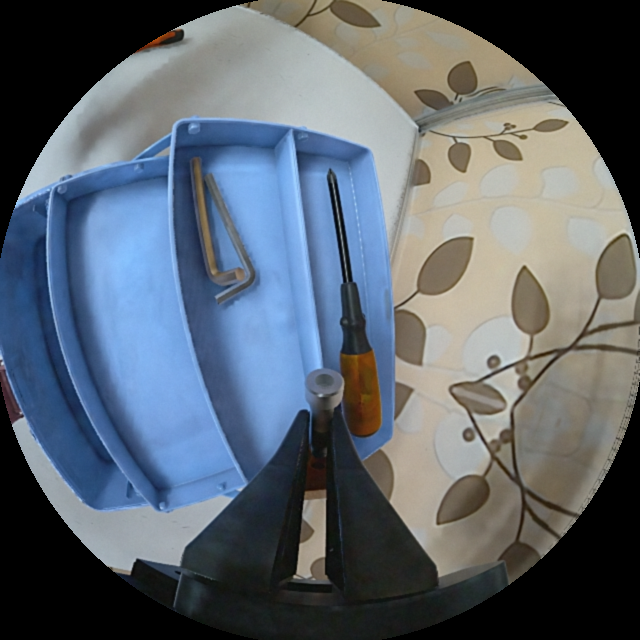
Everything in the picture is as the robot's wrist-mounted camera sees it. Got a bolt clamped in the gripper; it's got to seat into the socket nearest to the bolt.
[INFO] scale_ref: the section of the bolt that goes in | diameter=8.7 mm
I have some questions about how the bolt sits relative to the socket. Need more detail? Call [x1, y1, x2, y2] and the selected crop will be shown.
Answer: [280, 400, 380, 500]
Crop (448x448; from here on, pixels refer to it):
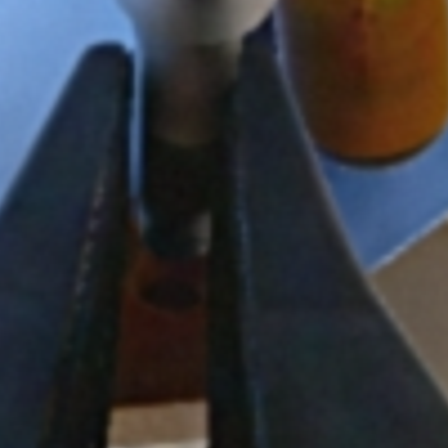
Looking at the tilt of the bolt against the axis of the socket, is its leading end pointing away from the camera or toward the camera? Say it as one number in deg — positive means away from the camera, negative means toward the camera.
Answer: -2
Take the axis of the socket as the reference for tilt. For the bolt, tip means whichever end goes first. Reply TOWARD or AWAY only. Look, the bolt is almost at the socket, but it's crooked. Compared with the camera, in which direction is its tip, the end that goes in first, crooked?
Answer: TOWARD
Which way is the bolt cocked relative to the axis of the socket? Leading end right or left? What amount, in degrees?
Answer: 0°
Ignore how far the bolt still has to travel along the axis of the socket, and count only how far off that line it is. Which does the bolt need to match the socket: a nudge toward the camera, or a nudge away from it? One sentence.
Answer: It needs a nudge toward the camera.
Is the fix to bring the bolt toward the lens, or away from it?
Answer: Toward the lens, 1.9 mm.
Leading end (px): [176, 231]
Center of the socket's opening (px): [172, 275]
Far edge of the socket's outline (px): [175, 241]
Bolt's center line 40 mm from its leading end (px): [191, 36]
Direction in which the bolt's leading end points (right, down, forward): [-0.03, 0.86, 0.51]
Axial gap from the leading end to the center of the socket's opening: 0.0102 m
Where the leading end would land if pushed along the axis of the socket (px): [173, 262]
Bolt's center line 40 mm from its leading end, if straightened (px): [193, 47]
